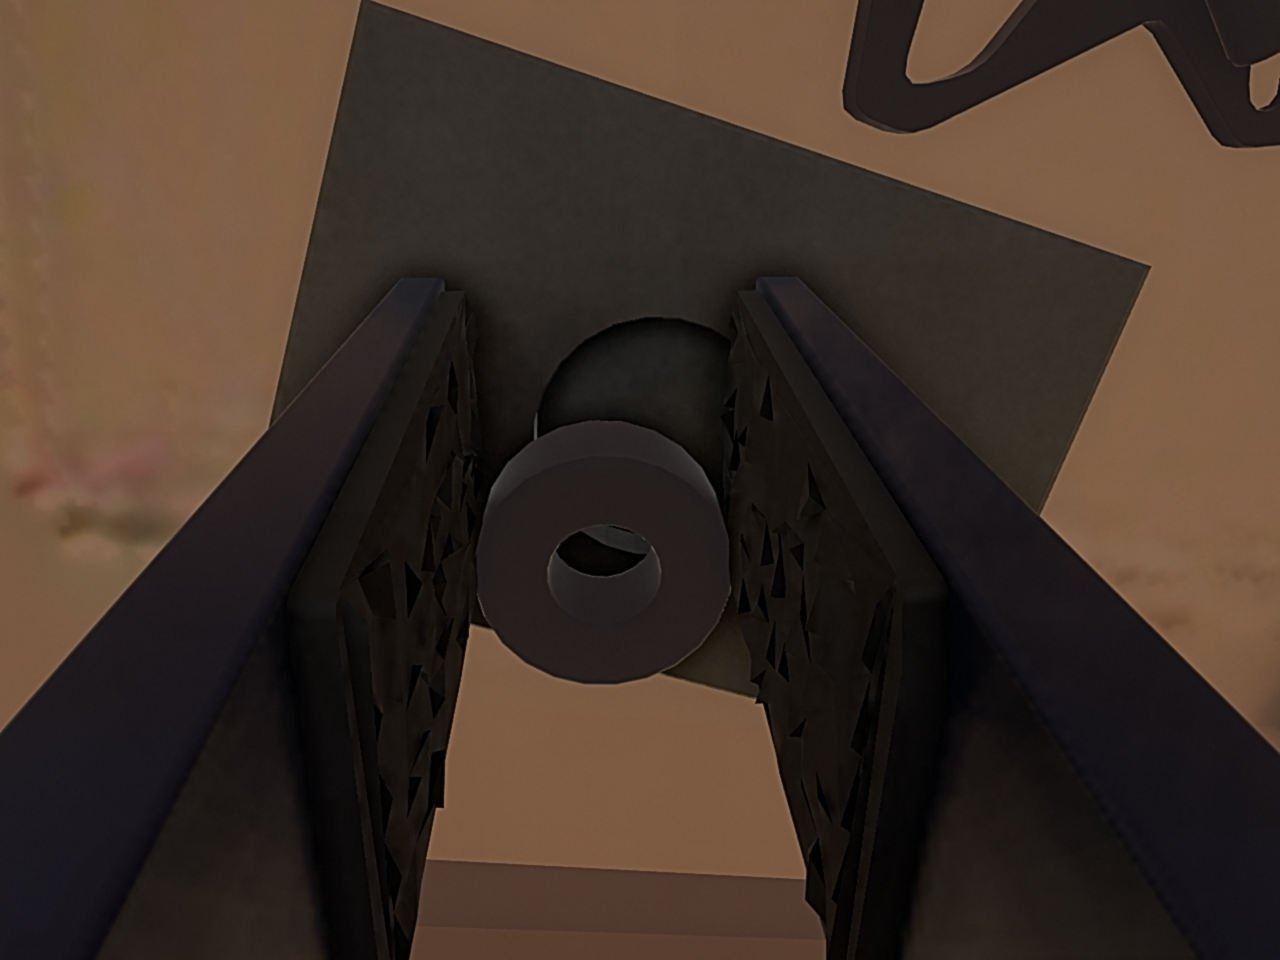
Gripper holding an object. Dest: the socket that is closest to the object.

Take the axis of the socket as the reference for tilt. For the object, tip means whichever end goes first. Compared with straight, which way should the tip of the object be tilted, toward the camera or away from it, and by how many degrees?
Away from the camera, 6.1°
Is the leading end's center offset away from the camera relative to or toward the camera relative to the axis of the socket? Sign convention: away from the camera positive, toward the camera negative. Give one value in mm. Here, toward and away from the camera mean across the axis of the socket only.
7.2
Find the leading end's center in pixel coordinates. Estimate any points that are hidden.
[602, 529]
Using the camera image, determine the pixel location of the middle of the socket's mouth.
[656, 439]
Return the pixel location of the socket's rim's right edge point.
[778, 423]
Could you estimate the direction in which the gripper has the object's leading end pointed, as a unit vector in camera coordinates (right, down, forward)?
[-0.05, -0.39, 0.92]
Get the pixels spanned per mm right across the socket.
10.1
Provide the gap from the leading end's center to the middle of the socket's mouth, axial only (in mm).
3.7
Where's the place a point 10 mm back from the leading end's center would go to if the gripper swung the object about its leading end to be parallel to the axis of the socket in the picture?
[604, 568]
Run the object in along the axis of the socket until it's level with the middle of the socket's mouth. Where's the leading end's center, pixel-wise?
[602, 516]
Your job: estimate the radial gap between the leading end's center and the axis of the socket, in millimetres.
9.6
